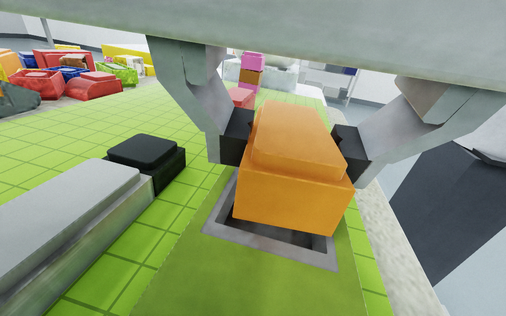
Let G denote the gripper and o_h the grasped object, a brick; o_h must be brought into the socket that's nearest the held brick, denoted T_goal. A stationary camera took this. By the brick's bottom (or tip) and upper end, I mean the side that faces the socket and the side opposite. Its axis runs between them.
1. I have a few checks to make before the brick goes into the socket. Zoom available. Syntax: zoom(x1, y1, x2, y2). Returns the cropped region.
zoom(110, 46, 380, 316)
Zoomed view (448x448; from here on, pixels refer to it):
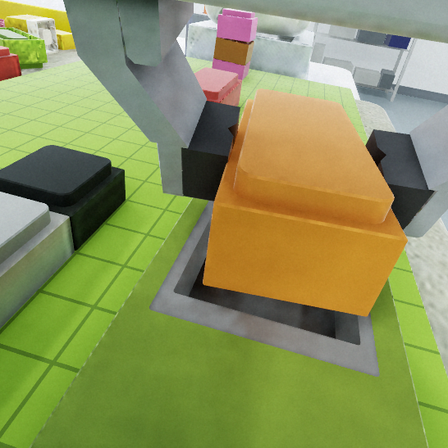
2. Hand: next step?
Twist the brick 6 deg clockwise, as seen from its upper end. Then push it straight in.
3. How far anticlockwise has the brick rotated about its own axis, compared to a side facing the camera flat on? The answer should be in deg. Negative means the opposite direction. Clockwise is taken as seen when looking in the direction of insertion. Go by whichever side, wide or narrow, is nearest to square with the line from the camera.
+9
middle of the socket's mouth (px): (282, 216)
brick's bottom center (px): (282, 208)
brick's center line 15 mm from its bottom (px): (296, 159)
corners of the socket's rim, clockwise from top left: (243, 152), (342, 175), (360, 346), (172, 292)
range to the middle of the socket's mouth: 9.2 cm
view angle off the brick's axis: 58 deg
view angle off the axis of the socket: 55 deg
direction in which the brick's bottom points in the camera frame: [-0.15, 0.85, 0.50]
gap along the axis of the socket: 2.5 mm
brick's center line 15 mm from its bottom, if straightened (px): (295, 159)
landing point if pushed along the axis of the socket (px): (281, 215)
